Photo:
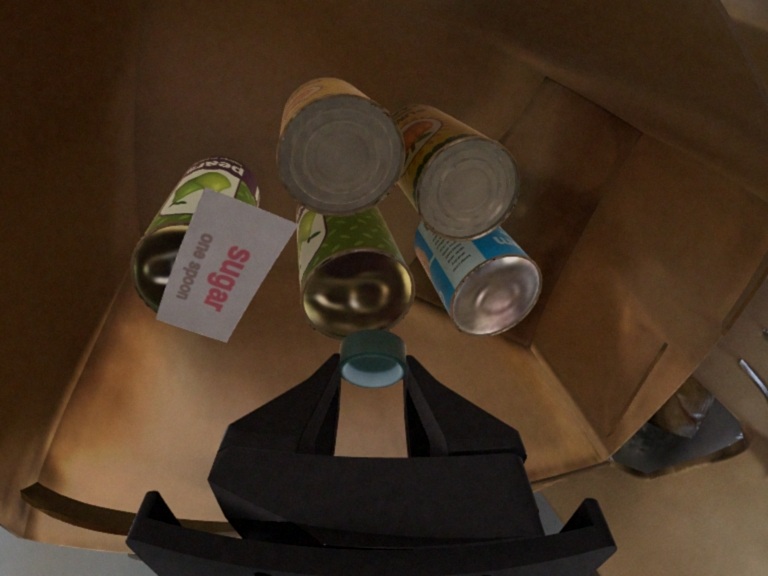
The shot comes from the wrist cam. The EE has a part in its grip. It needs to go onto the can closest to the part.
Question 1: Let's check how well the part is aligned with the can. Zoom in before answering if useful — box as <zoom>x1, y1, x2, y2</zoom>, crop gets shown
<zoom>210, 210, 440, 440</zoom>
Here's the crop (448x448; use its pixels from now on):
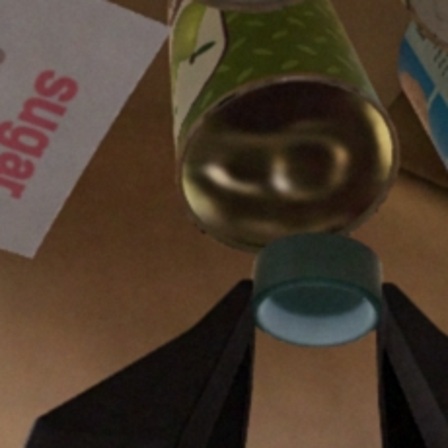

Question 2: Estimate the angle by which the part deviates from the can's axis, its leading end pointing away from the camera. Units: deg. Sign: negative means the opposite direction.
-7

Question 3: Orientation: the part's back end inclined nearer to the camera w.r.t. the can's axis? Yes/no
No
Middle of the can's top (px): (289, 170)
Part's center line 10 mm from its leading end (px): (316, 310)
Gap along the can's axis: 35.3 mm
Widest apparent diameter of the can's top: 213 px
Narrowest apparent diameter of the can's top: 166 px
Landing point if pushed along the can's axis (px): (290, 171)
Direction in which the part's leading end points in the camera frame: [0.00, -0.72, 0.69]
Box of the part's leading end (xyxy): [252, 231, 382, 305]

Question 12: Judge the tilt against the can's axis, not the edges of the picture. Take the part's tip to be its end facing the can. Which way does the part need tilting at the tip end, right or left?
Left
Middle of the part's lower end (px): (317, 271)
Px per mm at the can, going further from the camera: 3.1

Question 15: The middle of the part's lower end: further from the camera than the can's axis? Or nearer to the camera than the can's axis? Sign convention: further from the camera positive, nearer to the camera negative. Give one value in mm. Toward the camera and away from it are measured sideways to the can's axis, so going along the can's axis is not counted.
0.4
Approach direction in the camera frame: [-0.22, -0.59, 0.78]
